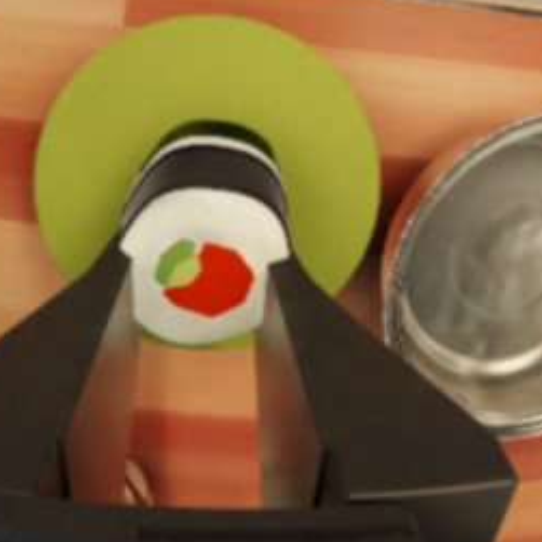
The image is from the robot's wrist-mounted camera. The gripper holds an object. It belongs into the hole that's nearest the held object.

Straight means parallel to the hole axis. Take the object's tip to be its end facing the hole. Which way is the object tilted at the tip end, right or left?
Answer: Right
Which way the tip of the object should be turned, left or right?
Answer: It should be turned to the left.
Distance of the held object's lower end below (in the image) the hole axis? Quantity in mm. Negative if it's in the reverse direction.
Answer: 0
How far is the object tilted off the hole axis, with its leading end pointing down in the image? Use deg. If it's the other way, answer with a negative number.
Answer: -10.2
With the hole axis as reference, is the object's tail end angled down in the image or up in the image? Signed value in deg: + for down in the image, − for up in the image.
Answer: 10.2
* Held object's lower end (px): (205, 205)
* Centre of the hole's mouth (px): (207, 193)
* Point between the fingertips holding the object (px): (203, 239)
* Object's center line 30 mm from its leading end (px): (199, 276)
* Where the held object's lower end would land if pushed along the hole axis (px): (205, 192)
